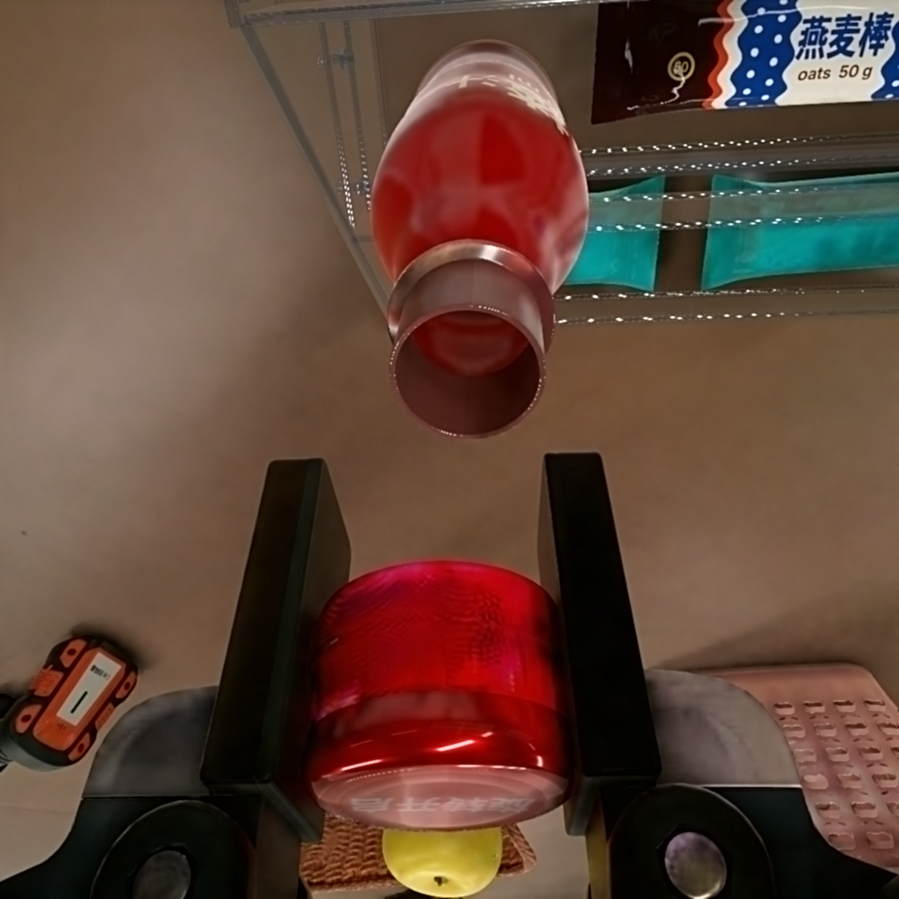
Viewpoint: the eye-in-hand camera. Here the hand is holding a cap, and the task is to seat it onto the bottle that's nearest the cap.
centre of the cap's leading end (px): [440, 624]
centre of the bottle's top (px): [466, 377]
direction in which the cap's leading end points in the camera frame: [-0.02, -0.74, 0.67]
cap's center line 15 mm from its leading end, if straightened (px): [429, 746]
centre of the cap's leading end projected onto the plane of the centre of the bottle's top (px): [456, 439]
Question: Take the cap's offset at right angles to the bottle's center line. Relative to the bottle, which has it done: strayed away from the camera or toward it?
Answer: away
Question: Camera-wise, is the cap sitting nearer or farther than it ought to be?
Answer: farther
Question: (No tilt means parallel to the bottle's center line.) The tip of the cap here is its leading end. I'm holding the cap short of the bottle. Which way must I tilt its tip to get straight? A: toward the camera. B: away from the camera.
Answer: B
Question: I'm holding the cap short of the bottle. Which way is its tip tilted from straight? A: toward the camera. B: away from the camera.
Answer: A
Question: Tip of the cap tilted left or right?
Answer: Left
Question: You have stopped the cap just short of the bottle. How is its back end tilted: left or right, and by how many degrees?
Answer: Right, 5.3°
